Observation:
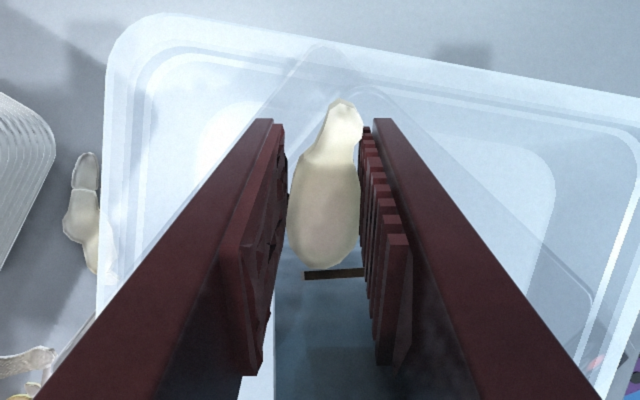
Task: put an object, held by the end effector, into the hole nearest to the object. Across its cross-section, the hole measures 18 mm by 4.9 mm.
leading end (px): (319, 265)
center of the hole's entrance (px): (344, 273)
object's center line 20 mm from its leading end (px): (331, 178)
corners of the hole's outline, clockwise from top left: (302, 271), (380, 266), (387, 275), (304, 280)
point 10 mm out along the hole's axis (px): (344, 229)
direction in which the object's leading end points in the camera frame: [-0.12, 0.92, 0.38]
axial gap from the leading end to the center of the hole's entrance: 2.3 mm
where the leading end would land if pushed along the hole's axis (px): (319, 275)
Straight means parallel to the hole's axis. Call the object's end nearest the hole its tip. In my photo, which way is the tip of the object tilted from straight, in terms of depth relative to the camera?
Away from the camera
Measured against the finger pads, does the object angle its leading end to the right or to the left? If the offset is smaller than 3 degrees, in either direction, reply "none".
left
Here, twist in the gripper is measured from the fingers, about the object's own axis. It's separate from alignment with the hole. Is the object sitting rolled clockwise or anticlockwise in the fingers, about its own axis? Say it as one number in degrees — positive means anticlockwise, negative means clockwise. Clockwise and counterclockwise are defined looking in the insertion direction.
10
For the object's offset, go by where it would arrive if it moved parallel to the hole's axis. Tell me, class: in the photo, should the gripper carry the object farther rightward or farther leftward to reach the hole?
It should carry it farther rightward.
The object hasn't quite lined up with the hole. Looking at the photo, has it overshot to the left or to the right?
It has overshot to the left.
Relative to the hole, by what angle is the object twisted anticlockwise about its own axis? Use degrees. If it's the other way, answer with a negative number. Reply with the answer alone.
2
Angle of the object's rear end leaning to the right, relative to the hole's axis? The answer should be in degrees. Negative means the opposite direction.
8
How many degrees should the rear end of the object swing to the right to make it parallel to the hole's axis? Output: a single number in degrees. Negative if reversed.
-8
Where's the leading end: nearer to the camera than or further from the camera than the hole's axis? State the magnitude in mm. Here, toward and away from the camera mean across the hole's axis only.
1.5 mm nearer
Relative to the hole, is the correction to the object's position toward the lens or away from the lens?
Away from the lens
